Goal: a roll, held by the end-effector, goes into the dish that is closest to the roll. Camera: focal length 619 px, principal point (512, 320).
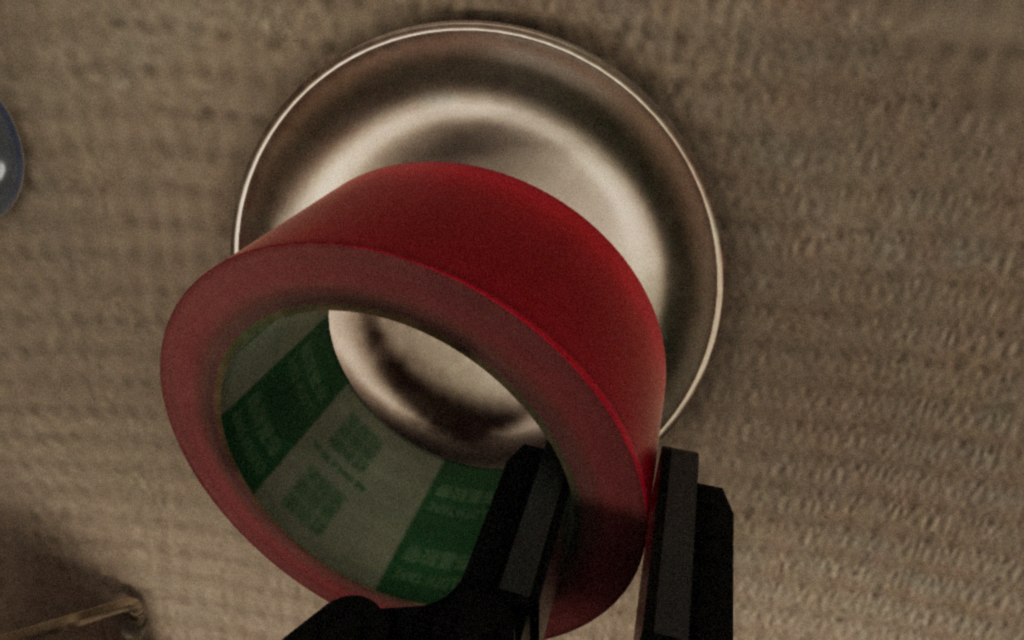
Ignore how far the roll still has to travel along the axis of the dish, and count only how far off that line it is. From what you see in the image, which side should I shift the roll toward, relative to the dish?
The left
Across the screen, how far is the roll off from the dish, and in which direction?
2.3 mm to the right
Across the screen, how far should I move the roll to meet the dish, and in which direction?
2.3 mm to the left
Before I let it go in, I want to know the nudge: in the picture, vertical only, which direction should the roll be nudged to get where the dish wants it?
Up
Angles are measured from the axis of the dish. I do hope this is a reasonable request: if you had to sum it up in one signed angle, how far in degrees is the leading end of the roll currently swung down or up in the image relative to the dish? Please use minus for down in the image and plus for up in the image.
+13°
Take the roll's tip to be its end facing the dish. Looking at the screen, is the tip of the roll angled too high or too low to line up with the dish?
Too high
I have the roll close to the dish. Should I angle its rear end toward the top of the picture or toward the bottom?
Top
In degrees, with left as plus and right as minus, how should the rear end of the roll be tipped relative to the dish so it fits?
-9°
